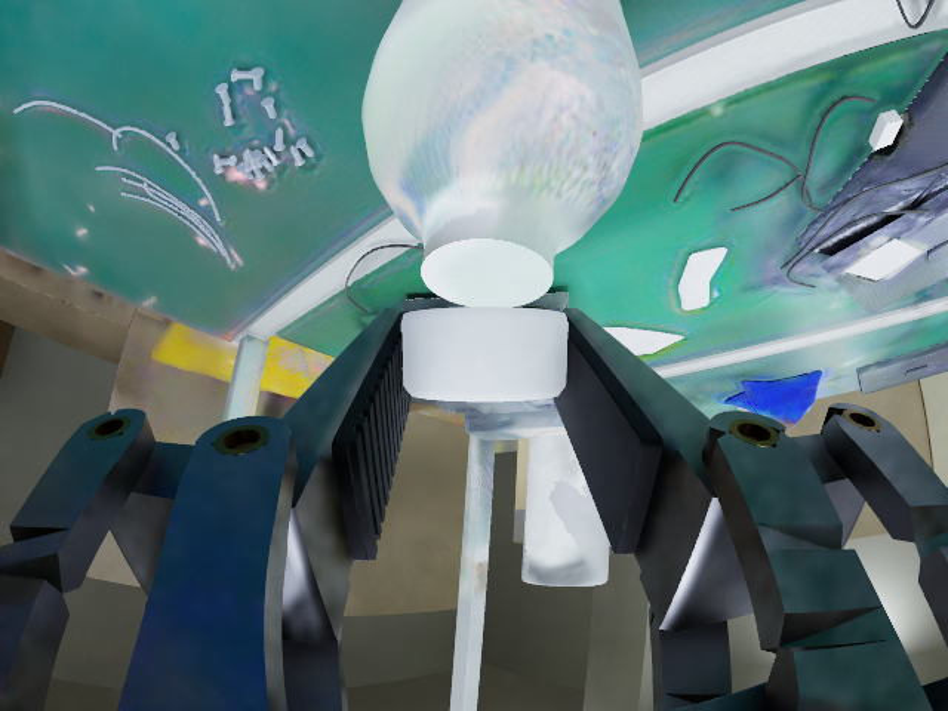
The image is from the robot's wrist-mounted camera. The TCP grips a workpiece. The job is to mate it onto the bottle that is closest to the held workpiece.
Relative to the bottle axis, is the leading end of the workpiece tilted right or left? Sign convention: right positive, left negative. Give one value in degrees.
-4

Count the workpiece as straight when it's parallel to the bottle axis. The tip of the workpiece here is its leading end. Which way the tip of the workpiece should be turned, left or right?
It should be turned to the right.

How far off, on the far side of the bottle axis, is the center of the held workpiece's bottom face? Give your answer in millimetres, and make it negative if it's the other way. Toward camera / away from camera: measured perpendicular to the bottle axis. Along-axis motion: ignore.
0

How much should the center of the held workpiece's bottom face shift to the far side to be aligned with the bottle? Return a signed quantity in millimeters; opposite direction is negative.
0

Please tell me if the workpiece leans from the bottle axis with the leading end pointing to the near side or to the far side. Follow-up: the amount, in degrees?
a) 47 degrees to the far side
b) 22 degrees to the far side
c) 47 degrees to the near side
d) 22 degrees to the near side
d

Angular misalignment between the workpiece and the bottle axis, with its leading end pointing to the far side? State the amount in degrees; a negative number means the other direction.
-22
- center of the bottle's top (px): [486, 277]
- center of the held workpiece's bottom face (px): [484, 315]
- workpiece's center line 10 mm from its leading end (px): [484, 361]
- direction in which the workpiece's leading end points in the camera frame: [0.00, -1.00, 0.00]
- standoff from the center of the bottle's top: 10 mm
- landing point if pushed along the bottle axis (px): [486, 277]
